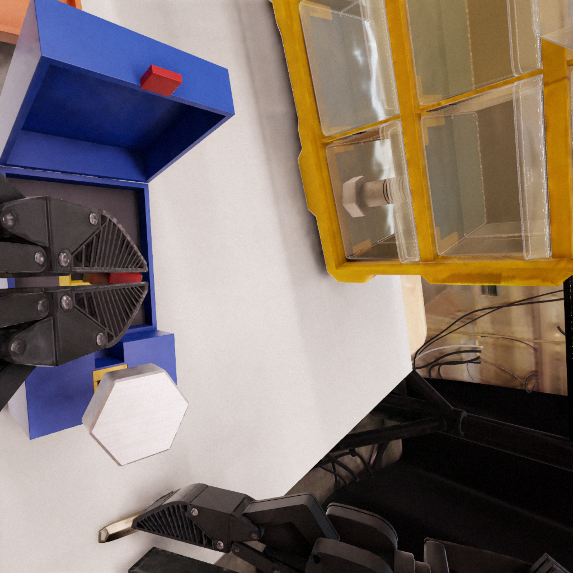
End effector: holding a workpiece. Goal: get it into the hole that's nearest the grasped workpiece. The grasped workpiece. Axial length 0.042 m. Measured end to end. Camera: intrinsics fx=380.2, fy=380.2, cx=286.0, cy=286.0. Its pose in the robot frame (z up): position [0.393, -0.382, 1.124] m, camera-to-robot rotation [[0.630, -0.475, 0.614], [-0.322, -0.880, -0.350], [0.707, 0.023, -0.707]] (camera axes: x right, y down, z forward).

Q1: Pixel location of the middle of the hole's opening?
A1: (83, 275)
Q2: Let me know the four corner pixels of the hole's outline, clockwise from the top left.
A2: (69, 268), (96, 267), (97, 280), (70, 282)
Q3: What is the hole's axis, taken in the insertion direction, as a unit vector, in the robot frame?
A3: [0.00, 0.00, -1.00]
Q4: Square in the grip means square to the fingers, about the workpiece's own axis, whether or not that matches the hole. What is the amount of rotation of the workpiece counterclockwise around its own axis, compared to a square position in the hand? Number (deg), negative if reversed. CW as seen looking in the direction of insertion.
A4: -12
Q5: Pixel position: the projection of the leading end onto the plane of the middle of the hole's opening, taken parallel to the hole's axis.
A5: (84, 279)
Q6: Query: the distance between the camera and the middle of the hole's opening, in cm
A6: 25.1 cm
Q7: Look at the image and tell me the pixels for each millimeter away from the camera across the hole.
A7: 1.9
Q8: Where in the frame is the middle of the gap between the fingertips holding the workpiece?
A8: (123, 277)
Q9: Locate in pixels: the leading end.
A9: (93, 279)
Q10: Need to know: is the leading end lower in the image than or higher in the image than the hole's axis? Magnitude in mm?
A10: Lower, 2 mm
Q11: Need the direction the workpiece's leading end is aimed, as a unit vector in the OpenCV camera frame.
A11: [-0.72, -0.01, 0.70]
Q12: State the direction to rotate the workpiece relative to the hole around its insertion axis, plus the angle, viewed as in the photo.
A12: counterclockwise, 13°
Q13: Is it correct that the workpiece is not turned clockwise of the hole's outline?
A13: No
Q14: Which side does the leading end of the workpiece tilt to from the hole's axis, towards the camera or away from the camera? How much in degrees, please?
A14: Towards, 1 degree
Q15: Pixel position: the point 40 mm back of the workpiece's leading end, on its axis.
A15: (124, 278)
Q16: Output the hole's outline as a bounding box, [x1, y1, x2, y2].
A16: [69, 267, 97, 282]
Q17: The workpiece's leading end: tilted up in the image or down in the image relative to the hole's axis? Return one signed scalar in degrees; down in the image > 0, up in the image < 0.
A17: 1
